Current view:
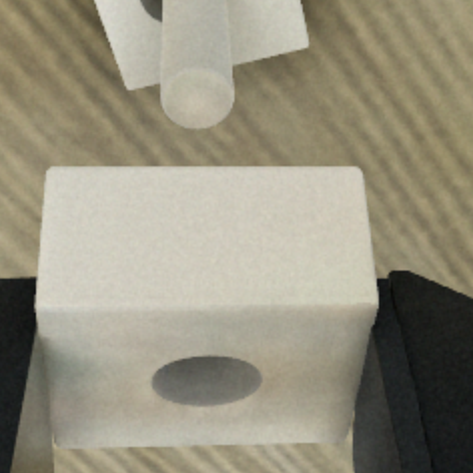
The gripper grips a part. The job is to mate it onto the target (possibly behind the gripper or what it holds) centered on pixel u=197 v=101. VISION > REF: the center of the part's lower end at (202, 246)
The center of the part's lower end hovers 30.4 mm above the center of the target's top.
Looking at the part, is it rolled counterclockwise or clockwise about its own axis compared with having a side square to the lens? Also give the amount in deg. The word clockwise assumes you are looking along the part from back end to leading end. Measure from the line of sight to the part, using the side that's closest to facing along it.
2° clockwise
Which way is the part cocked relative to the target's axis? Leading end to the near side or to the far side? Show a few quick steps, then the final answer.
Leading end at (202, 246)
10 mm back along its center line: (204, 334)
If it were straight, that would be at (204, 311)
The difference has a component of 27.3 px to the far side
At about 8.0 px/mm, that's 27.3 / 8.0 = 3.4 mm
Its back end leans asin(3.4 / 10) = 20° that way, so its leading end points to the near side
=> near side
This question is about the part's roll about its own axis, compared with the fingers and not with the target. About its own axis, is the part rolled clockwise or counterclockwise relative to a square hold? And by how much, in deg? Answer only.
2° clockwise
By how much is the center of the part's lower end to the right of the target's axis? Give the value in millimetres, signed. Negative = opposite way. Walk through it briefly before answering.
Leading end at (202, 246), target at (197, 101)
Gap along the axis ≈ 30.4 mm
Pushed straight on, it lands at (198, 95)
Its miss has a component of 0.4 px right
Scale that way ≈ 8.06 px/mm
Offset = 0.4 / 8.06 = 0.0 mm
=> 0.0
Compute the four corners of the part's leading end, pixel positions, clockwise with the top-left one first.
(42, 162), (366, 161), (334, 315), (63, 319)
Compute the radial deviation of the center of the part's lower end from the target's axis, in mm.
0.8
